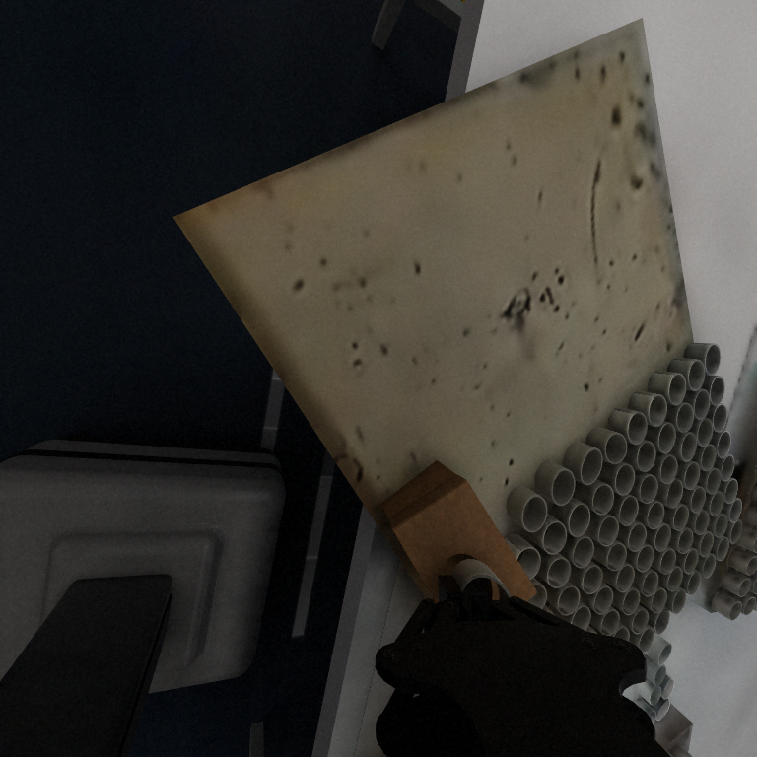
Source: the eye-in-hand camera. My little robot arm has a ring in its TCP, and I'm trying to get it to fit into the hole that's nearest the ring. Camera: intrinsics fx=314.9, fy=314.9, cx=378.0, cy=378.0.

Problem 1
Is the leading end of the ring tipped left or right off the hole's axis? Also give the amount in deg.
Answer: 1° left

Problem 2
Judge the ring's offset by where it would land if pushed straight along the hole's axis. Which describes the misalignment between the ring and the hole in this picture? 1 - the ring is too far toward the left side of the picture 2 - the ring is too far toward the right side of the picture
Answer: 2

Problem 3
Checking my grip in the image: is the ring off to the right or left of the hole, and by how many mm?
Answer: Right, 2 mm
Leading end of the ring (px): [475, 590]
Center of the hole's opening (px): [466, 585]
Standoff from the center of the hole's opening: 0.9 cm
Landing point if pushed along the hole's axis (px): [470, 582]
